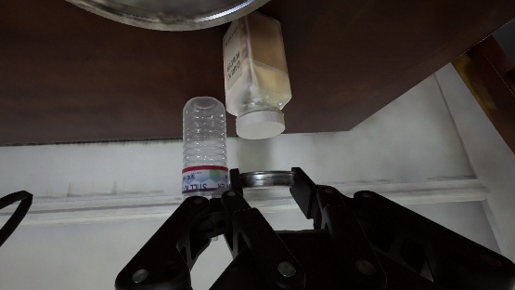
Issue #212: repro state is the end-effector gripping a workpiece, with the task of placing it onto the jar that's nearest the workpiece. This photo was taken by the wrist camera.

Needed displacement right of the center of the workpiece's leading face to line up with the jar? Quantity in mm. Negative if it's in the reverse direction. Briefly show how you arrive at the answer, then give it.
Leading end at x=265, y=173, jar at x=260, y=131
Gap along the axis ≈ 33.8 mm
Pushed straight on, it lands at x=260, y=132
Its miss has a component of 0.1 px right
Scale that way ≈ 1.25 px/mm
Offset = 0.1 / 1.25 = 0.1 mm
Answer: -0.1

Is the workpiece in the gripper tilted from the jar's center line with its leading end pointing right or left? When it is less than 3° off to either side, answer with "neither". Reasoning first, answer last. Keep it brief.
Leading end at x=265, y=173
10 mm back along its center line: x=266, y=186
If it were straight, that would be at x=266, y=186
The difference has a component of 0.6 px left
At about 1.34 px/mm, that's 0.6 / 1.34 = 0.4 mm
Its rear end leans asin(0.4 / 10) = 2° that way, so its leading end points right
Answer: neither

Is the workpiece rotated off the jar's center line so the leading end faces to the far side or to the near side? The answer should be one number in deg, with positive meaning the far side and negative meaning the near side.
-5
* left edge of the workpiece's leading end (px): x=236, y=174
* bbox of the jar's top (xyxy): [236, 121, 285, 139]
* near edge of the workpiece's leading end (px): x=264, y=170
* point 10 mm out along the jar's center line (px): x=261, y=143
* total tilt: 6°
